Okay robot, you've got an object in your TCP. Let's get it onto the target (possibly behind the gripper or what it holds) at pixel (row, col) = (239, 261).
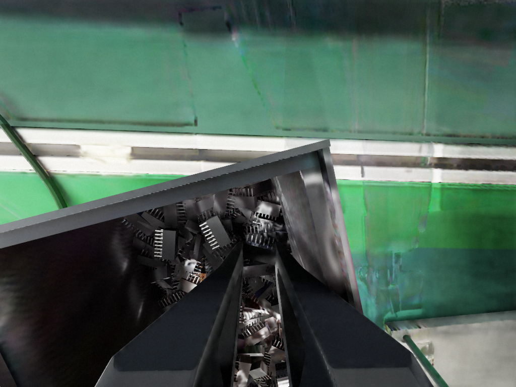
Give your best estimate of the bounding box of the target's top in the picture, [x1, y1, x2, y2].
[245, 231, 276, 247]

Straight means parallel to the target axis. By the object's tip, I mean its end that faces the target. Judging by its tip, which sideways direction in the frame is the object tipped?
Right

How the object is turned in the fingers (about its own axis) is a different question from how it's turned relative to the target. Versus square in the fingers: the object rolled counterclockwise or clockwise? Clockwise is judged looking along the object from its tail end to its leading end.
clockwise

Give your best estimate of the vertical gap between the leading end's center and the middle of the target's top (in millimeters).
12.9

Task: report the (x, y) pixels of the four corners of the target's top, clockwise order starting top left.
(245, 234), (275, 231), (276, 243), (246, 247)

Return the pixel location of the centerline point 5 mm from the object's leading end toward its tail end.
(260, 249)

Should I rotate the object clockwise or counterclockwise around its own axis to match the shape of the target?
counterclockwise

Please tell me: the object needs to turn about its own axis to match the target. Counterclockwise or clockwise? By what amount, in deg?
18° counterclockwise

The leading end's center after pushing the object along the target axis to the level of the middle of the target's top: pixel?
(260, 239)

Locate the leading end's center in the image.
(261, 246)

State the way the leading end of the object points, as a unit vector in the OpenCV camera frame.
[0.13, -0.08, 0.99]
